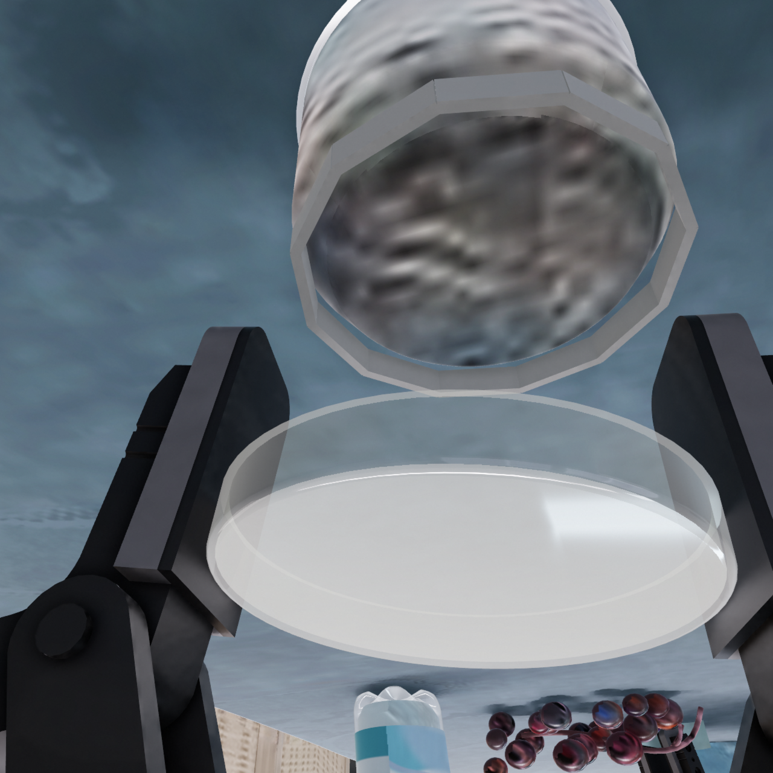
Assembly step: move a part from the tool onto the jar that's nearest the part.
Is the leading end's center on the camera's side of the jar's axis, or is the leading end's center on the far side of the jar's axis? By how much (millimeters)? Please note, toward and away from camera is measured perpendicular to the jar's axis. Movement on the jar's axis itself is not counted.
13.8 mm to the far side
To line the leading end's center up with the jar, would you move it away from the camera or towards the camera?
Towards
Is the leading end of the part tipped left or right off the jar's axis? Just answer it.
Right
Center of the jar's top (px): [488, 280]
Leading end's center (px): [459, 535]
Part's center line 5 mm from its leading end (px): [459, 574]
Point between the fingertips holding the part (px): [461, 371]
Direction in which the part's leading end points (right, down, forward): [0.08, -0.79, 0.61]
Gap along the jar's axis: 29.4 mm
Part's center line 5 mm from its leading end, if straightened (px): [463, 574]
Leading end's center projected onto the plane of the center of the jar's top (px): [443, 354]
